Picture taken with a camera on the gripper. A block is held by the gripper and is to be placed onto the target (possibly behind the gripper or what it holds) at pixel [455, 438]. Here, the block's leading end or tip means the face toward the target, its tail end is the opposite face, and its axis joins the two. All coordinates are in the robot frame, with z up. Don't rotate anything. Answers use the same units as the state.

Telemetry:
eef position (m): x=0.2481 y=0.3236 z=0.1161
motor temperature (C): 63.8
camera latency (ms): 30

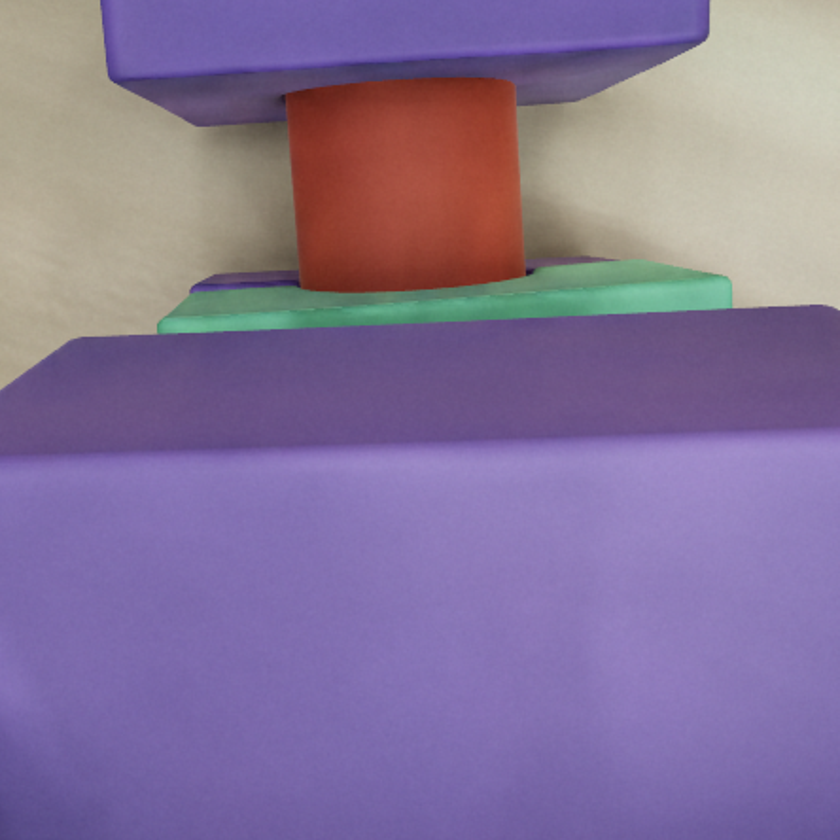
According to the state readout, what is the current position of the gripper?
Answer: x=0.2481 y=0.3236 z=0.1161

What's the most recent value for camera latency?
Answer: 30 ms
